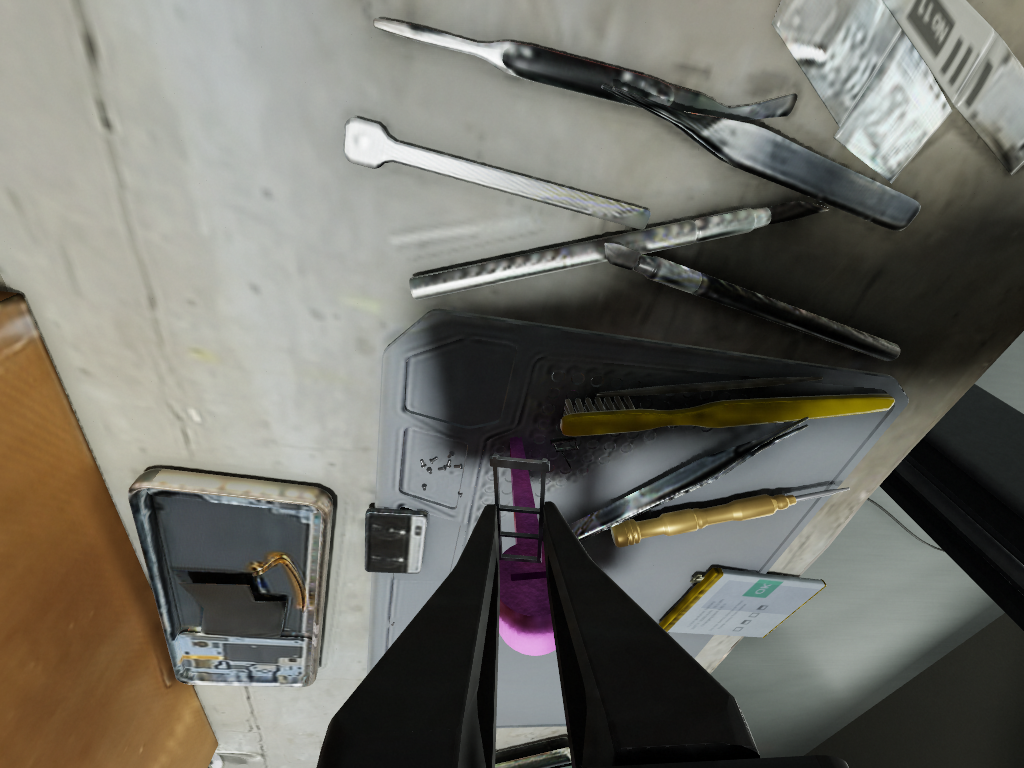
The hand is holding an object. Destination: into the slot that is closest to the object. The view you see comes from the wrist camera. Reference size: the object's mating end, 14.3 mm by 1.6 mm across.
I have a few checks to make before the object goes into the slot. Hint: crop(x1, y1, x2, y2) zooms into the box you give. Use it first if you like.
crop(420, 400, 640, 620)
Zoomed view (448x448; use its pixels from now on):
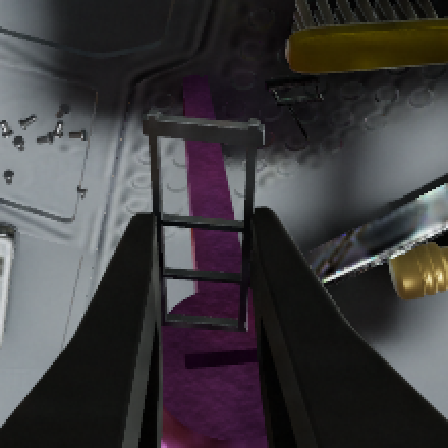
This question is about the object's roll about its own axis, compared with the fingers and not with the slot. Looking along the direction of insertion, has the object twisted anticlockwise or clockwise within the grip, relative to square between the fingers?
clockwise
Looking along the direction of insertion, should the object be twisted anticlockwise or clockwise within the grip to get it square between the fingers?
anticlockwise
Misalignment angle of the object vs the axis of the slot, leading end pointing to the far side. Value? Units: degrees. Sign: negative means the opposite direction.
-5.0
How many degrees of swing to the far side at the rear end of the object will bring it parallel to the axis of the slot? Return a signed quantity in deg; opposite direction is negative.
-5.0
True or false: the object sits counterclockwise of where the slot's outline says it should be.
False.
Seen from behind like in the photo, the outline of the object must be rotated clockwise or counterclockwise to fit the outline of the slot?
counterclockwise
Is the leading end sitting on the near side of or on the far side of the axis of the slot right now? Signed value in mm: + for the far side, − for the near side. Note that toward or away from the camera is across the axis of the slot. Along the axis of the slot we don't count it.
3.4
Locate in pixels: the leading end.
(202, 328)
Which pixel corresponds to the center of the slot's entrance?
(232, 357)
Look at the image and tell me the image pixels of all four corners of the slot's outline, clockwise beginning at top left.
(184, 355), (279, 346), (281, 360), (185, 369)
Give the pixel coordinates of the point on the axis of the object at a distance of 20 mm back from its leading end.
(201, 236)
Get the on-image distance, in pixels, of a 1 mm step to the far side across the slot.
5.9
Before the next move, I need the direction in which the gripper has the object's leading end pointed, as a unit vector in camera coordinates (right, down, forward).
[0.01, 0.87, 0.50]
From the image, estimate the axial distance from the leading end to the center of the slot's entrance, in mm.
2.6
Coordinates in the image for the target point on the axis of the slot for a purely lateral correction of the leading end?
(233, 347)
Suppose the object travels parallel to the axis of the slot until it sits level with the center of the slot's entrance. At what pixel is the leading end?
(202, 337)
